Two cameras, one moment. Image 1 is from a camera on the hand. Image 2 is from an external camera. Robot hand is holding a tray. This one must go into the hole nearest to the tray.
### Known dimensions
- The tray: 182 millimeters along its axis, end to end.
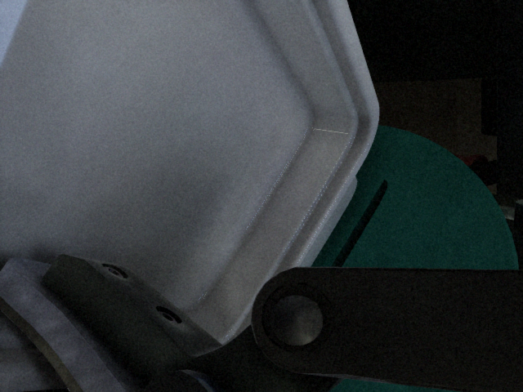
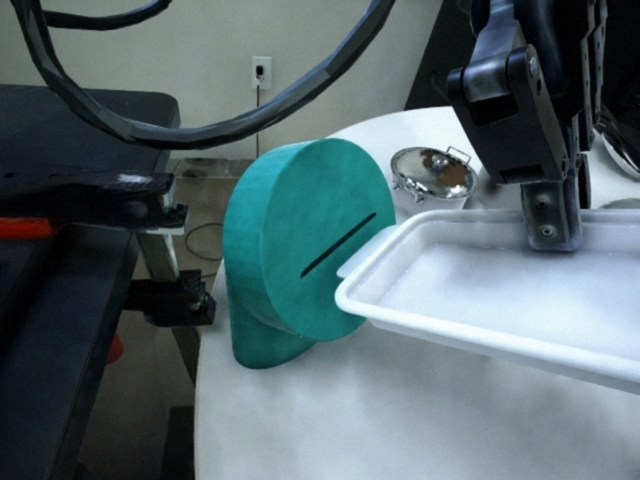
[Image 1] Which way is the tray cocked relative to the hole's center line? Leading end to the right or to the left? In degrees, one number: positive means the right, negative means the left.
0
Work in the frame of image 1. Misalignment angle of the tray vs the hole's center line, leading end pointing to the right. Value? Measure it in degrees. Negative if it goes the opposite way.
0
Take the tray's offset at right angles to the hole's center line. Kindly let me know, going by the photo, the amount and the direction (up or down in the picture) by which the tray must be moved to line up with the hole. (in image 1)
Down, 2.9 mm
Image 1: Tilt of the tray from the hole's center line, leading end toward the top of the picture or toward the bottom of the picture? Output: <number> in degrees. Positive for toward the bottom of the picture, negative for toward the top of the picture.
-1
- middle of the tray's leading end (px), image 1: (317, 252)
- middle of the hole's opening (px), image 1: (336, 266)
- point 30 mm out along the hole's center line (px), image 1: (314, 248)
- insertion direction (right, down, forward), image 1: [0.39, 0.33, 0.86]
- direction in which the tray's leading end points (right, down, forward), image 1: [0.39, 0.32, 0.87]
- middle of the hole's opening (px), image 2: (341, 241)
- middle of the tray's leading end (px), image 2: (360, 249)
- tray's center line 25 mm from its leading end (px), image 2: (396, 252)
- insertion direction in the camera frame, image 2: [-0.72, -0.06, 0.70]
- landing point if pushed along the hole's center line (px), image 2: (343, 247)
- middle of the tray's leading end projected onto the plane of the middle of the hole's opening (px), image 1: (326, 259)
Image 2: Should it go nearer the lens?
Yes
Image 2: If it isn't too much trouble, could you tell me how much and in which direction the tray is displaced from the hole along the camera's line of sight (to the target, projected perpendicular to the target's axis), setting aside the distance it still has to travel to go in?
2.6 mm away from the camera
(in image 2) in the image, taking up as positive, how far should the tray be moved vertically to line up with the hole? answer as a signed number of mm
+4.1 mm
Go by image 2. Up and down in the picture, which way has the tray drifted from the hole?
Down
